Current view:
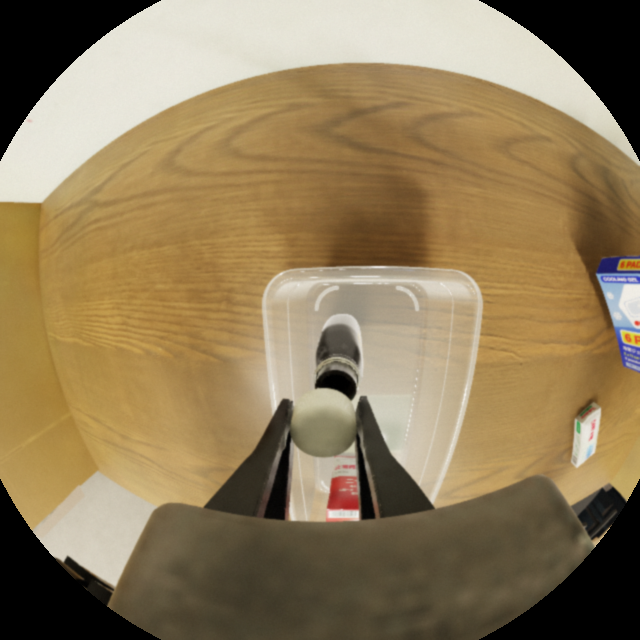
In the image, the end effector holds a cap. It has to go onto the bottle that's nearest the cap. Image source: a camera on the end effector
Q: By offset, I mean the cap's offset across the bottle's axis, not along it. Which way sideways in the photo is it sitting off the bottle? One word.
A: left
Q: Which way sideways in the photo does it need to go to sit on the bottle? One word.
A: right
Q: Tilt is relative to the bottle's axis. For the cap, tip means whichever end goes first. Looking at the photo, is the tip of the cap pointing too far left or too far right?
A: It's pointing too far left.
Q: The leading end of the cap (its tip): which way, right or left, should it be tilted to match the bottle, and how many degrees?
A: Right, 5°
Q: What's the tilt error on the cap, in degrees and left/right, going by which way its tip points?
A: 5° left
